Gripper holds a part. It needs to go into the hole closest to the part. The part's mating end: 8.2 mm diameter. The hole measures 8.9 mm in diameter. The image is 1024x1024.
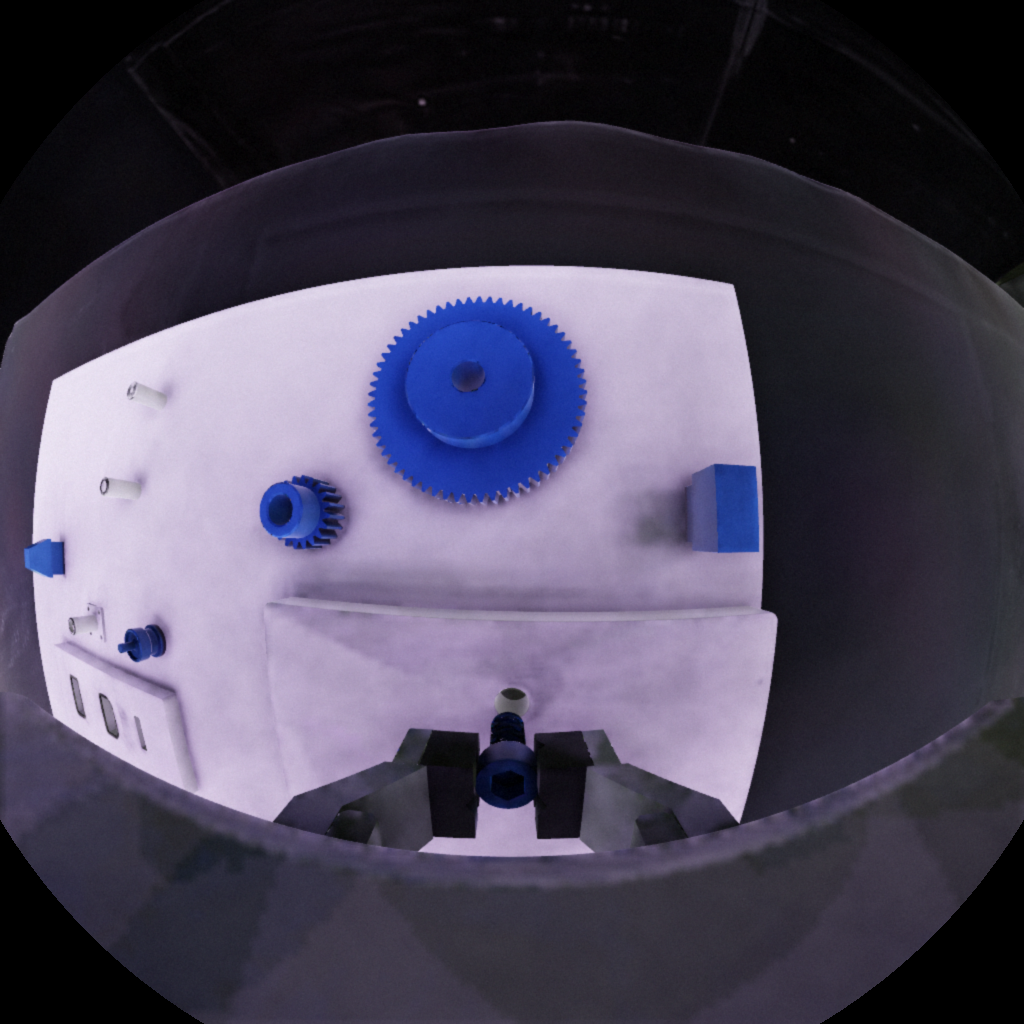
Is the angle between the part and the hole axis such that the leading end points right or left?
left
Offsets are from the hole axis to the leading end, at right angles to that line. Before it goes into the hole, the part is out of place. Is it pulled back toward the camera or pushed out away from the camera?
Pushed out
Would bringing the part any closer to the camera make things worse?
No
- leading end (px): [507, 725]
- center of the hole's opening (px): [511, 703]
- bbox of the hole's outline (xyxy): [494, 688, 529, 718]
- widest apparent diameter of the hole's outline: 34 px
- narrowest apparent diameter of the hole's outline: 30 px
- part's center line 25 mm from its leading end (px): [506, 779]
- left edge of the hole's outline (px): [494, 701]
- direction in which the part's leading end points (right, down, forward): [0.00, 0.05, 1.00]
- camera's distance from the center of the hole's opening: 11.2 cm
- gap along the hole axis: 0.6 cm
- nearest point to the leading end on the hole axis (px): [510, 712]
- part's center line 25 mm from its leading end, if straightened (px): [499, 777]
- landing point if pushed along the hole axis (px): [508, 715]
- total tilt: 3°
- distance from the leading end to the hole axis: 0.4 cm
